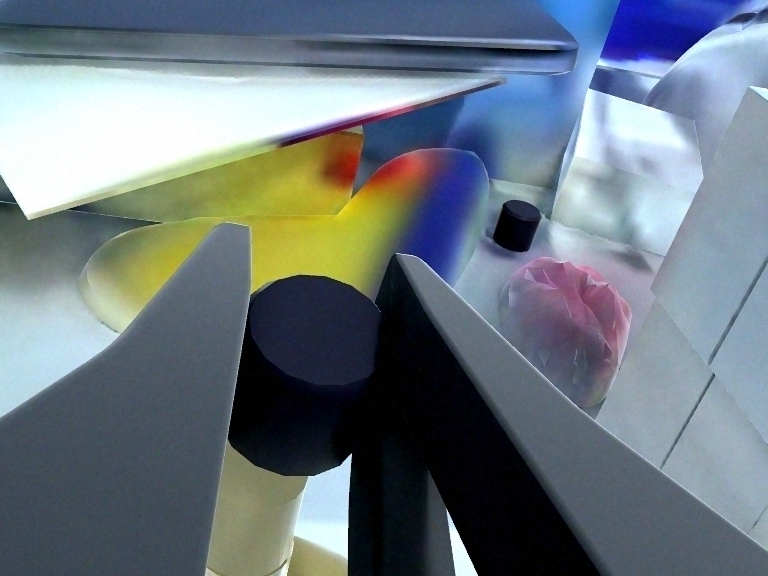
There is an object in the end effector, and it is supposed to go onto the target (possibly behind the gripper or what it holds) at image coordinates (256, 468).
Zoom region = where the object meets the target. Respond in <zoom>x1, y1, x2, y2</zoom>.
<zoom>100, 116, 560, 576</zoom>
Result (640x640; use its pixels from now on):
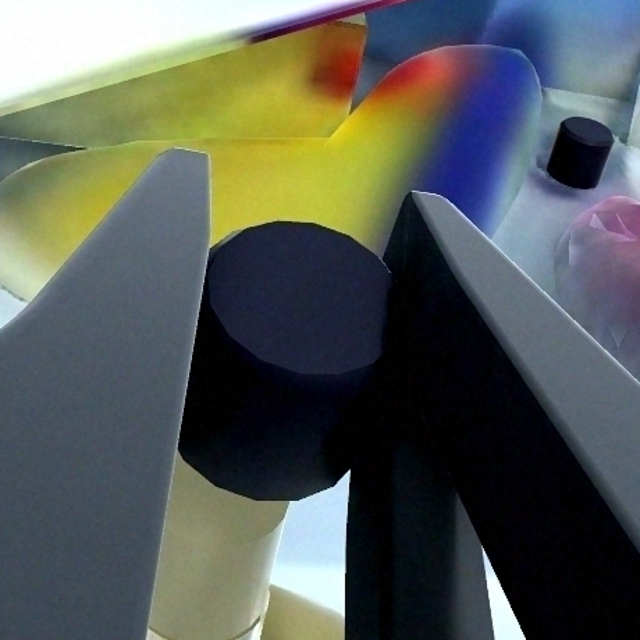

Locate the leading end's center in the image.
[265, 415]

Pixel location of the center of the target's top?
[217, 491]

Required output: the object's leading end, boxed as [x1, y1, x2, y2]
[162, 334, 365, 504]

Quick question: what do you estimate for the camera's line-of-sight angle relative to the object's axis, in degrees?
36

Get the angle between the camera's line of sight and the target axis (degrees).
45

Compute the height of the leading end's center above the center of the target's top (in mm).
10.7

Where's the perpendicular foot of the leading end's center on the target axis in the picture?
[238, 389]

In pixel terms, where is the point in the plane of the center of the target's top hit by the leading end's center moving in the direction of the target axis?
[243, 516]

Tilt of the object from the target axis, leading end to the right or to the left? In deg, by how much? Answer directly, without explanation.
4° left

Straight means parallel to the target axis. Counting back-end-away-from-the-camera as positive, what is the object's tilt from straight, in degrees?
-13 degrees

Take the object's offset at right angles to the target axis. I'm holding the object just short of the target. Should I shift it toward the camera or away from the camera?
I should shift it away from the camera.

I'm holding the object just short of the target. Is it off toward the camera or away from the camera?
It's off toward the camera.

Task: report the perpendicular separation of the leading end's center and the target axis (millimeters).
3.3
